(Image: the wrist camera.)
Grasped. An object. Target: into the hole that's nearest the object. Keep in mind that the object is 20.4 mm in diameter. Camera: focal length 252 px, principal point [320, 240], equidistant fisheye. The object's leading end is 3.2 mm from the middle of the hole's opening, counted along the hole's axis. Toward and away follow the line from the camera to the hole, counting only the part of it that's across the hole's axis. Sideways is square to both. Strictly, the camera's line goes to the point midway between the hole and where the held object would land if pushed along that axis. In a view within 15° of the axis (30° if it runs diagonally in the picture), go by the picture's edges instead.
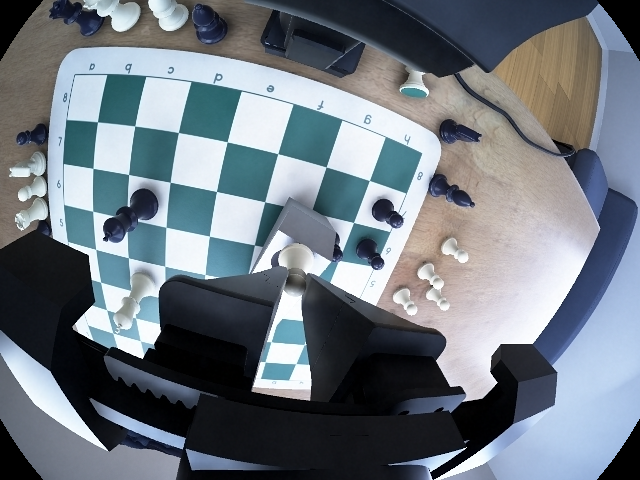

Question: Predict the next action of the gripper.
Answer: Swing the object's back end 9 degrees left and 6 degrees away from the camera, pivoting on its leading end. Shift the object 0.003 m left and 0.010 m away from the camera. Then push it straight in.
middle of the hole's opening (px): [288, 264]
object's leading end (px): [296, 257]
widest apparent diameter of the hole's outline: 36 px
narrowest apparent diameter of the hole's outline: 28 px
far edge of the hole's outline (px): [283, 277]
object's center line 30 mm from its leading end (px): [294, 289]
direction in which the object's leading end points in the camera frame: [-0.05, -0.46, 0.89]
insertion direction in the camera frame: [0.13, -0.50, 0.86]
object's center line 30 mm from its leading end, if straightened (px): [283, 291]
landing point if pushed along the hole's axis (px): [297, 254]
